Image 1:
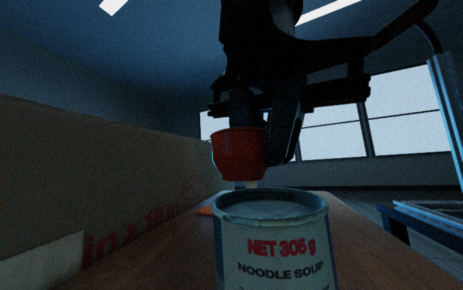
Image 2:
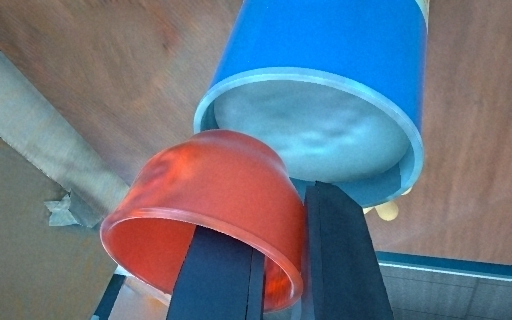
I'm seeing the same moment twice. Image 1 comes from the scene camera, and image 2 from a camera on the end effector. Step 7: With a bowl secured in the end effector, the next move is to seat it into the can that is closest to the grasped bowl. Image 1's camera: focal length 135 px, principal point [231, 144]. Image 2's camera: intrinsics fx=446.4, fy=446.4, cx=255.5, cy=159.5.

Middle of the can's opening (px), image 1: [263, 197]
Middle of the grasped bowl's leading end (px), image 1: [242, 180]
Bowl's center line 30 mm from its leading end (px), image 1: [241, 139]
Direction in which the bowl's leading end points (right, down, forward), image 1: [0.01, 0.98, -0.20]
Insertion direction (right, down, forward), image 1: [0.07, 0.99, -0.12]
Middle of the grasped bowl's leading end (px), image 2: [236, 162]
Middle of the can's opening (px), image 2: [302, 155]
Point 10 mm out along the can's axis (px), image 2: [295, 186]
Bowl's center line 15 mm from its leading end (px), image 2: [220, 209]
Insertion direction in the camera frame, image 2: [0.24, -0.82, 0.52]
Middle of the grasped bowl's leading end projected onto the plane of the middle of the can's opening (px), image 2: [244, 135]
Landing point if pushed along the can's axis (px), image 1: [243, 193]
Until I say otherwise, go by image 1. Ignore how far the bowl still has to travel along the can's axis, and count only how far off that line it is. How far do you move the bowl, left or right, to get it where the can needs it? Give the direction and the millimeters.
12.8 mm right
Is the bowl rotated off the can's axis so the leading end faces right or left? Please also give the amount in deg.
Left, 3°
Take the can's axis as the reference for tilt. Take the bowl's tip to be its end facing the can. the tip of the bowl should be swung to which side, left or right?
right
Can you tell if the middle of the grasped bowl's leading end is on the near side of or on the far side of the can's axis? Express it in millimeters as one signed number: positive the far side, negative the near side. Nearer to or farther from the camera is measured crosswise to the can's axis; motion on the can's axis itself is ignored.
11.4
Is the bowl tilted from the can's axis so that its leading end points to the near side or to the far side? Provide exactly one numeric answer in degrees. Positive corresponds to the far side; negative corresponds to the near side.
-5
